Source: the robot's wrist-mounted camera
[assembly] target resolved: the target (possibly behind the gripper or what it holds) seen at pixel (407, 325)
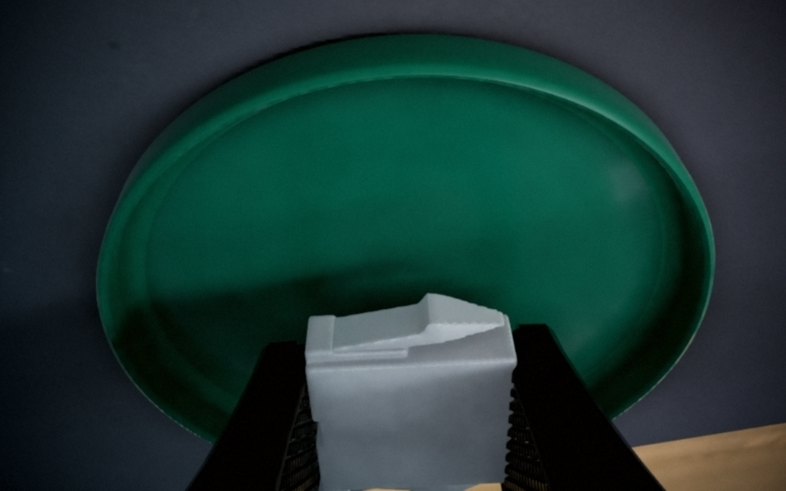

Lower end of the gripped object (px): x=412, y=380
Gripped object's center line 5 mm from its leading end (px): x=413, y=406
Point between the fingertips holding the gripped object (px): x=410, y=382
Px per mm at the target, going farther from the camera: 4.5
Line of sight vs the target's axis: 50.0°
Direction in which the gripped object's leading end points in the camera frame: [-0.01, -0.53, 0.85]
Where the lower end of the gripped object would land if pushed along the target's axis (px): x=408, y=330

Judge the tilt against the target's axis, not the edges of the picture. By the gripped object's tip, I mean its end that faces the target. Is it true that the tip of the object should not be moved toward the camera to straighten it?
No

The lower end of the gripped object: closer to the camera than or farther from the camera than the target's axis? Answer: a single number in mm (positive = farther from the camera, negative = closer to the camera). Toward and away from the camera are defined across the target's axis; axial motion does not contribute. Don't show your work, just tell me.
+1

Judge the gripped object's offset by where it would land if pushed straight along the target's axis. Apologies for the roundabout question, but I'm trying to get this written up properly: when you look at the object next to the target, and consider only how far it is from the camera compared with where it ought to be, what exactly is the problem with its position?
It's too far from the camera
